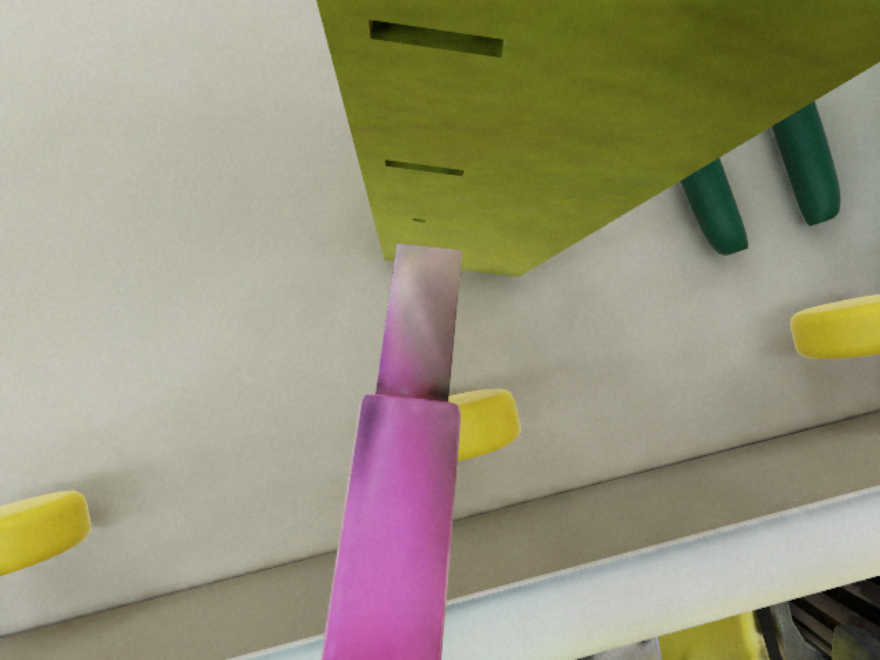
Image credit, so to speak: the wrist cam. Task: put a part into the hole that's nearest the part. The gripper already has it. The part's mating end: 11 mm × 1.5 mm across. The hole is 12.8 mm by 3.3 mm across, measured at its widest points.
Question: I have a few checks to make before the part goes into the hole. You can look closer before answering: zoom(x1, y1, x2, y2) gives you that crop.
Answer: zoom(160, 40, 610, 490)
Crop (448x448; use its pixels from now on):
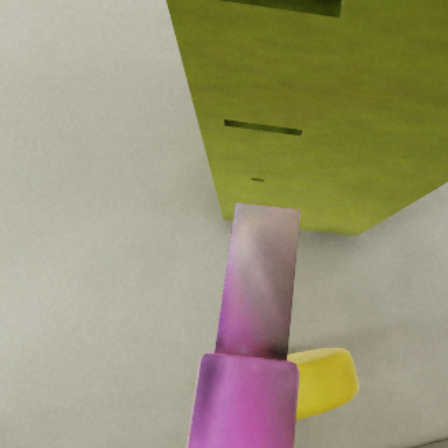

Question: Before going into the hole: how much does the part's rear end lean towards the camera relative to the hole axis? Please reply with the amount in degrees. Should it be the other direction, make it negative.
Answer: 21

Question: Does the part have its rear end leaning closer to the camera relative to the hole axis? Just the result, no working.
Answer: Yes

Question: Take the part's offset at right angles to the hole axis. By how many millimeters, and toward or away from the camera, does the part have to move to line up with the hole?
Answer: 2.8 mm toward the camera.

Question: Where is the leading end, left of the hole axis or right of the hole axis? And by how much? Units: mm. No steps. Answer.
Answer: Right, 2.4 mm

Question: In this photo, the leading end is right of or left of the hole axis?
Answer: Right
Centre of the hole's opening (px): (263, 127)
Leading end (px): (268, 207)
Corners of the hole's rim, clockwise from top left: (223, 119), (302, 130), (300, 135), (224, 125)
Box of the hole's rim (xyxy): [223, 119, 302, 135]
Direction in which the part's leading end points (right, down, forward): [0.09, -0.92, 0.38]
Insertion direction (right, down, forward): [0.12, -0.99, 0.03]
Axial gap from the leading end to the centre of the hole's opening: 12.5 mm
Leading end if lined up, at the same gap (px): (254, 203)
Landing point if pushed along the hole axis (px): (276, 134)
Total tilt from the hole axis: 21°
